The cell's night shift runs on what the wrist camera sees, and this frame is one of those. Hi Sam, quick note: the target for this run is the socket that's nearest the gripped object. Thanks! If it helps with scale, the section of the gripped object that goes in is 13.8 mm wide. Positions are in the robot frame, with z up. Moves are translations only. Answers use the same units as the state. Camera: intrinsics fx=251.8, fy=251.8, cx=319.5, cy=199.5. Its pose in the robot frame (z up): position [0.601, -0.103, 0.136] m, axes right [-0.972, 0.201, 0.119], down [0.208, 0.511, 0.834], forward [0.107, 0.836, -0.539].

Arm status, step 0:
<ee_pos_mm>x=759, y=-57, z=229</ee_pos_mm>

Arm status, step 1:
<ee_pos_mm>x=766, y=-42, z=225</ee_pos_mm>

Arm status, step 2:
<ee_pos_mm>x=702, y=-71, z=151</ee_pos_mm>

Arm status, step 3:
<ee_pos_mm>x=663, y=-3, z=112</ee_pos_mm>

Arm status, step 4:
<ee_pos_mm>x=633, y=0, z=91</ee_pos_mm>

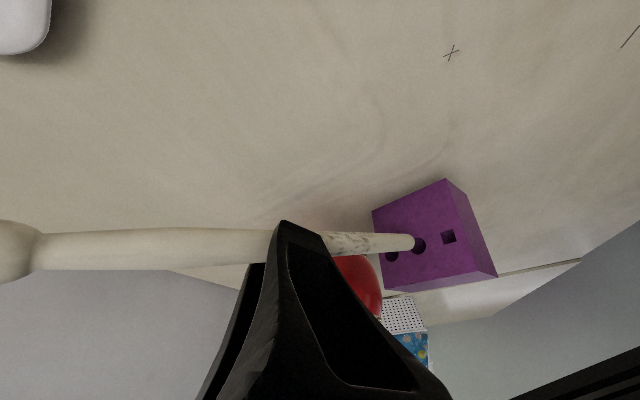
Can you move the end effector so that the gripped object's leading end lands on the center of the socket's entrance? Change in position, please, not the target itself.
x=-12, y=22, z=-3

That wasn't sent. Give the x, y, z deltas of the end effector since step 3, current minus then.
x=-30, y=3, z=-21
